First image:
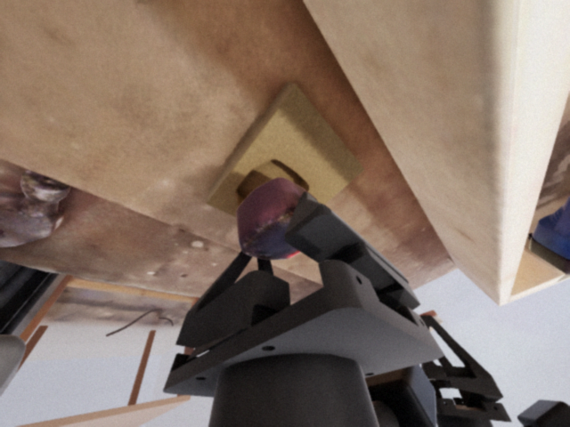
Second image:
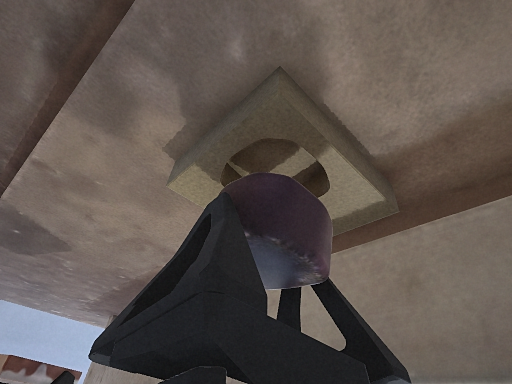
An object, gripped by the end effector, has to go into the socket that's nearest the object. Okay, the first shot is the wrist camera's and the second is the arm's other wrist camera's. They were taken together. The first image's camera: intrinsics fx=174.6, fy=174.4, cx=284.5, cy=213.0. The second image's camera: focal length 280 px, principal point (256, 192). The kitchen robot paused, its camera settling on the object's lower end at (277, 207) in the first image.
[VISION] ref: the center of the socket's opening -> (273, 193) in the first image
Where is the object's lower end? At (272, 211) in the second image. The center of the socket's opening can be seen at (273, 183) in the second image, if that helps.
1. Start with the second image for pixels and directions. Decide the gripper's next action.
Swing the object's tail end 8 degrees right, pivoting on its leading end. Move the object 0.5 mm farther from the camera. Then slide it straight in.
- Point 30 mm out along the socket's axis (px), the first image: (279, 213)
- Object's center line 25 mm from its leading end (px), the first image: (284, 229)
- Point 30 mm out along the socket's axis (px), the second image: (270, 222)
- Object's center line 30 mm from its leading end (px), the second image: (261, 257)
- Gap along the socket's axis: 22.6 mm
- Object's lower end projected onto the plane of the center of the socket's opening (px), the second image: (274, 183)
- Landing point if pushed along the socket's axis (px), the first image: (273, 193)
